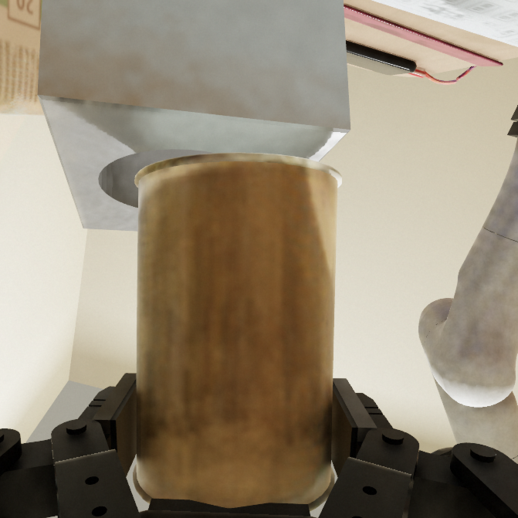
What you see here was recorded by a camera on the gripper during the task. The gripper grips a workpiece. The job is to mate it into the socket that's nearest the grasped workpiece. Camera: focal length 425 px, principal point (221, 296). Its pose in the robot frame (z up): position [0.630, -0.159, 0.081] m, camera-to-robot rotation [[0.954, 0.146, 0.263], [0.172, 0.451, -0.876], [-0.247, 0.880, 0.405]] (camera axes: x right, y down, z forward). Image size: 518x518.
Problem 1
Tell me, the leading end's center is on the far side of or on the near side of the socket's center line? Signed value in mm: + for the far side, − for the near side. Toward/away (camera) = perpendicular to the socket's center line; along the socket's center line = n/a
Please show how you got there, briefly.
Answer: Leading end at (237, 180), socket at (182, 187)
Gap along the axis ≈ 12.0 mm
Pushed straight in, it lands at (236, 146)
Its miss has a component of 40.7 px to the near side
Scale that way ≈ 1.16 px/mm
Offset = 40.7 / 1.16 = 35.1 mm
Answer: -35.1
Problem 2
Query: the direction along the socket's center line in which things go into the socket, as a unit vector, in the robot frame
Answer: [-0.12, -0.57, -0.81]
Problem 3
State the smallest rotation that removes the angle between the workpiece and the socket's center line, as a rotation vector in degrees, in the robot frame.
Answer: [-10, -1, 2]
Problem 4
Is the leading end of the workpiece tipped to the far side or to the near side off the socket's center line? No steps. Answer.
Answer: near side
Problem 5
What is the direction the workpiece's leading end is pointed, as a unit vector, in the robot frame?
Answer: [-0.16, -0.41, -0.90]
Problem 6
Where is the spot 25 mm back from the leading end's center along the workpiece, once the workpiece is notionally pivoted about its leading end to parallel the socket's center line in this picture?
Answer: (238, 255)
